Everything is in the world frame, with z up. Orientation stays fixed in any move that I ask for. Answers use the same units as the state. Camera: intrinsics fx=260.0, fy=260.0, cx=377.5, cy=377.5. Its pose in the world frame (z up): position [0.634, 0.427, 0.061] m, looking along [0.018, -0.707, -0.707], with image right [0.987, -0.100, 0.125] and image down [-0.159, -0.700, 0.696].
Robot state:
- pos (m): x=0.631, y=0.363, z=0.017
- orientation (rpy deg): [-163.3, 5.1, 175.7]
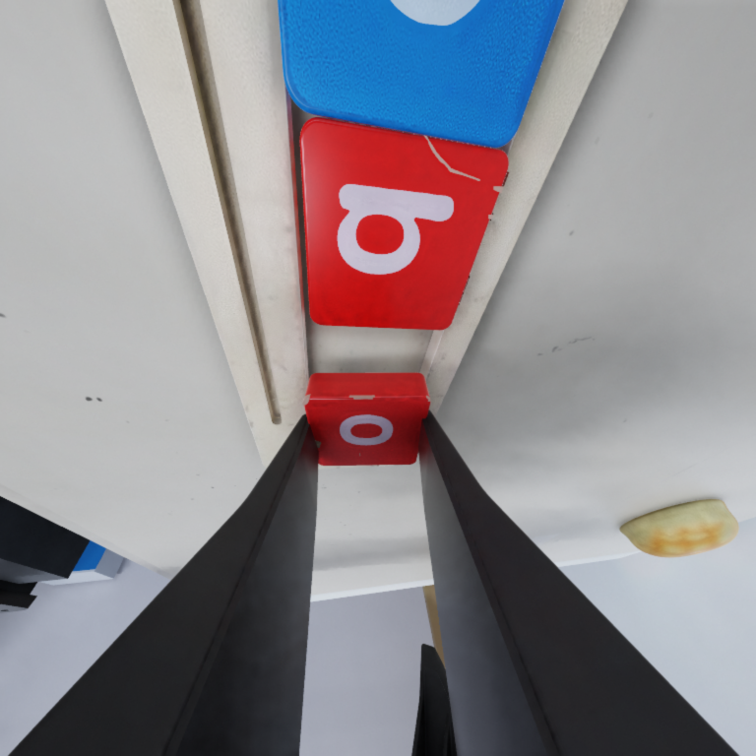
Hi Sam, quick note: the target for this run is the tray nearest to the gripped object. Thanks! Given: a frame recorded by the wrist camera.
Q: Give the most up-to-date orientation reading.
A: [-163.3, 5.1, 175.7]
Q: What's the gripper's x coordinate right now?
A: 0.631
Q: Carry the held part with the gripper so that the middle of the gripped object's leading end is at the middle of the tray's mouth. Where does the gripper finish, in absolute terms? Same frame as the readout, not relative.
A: x=0.630, y=0.361, z=0.014
